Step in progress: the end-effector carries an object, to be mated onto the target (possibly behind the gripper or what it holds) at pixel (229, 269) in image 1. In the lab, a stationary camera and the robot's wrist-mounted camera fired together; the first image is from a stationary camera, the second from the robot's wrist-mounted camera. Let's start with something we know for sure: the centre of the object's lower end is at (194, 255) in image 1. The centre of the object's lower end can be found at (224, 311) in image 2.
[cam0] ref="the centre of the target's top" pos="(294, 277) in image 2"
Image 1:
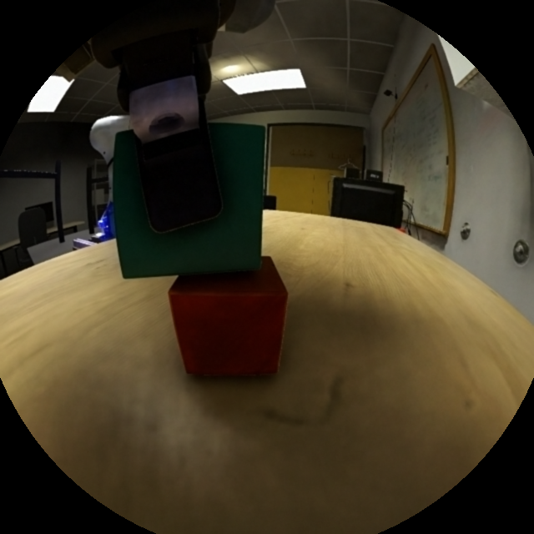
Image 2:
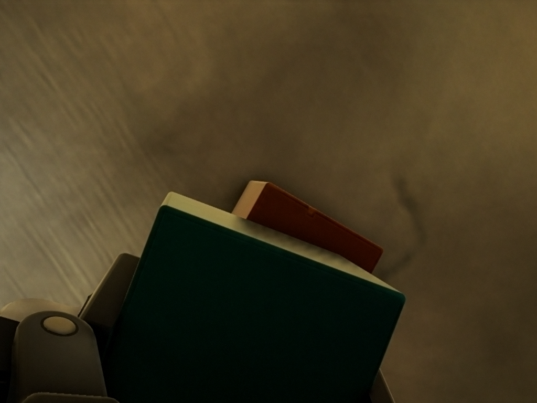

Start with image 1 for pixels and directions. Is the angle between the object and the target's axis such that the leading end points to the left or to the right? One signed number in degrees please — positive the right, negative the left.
1
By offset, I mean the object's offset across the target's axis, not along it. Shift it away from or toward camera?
Toward
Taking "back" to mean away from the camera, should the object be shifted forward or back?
forward
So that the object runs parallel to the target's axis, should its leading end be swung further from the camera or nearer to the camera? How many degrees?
1° further
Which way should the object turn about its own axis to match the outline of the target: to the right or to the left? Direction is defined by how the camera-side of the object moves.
left
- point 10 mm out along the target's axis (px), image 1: (229, 244)
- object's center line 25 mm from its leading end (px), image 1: (191, 199)
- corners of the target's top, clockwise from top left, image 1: (191, 254), (271, 254), (290, 291), (165, 291)
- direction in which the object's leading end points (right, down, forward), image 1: [-0.03, 0.94, 0.33]
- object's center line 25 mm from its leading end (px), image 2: (230, 338)
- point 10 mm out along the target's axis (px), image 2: (301, 284)
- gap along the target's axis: 1.6 mm
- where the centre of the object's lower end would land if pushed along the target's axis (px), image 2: (223, 309)
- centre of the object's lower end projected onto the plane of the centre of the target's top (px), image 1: (194, 258)
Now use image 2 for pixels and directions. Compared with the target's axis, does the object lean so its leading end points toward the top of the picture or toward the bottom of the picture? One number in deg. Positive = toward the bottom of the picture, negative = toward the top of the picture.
-1
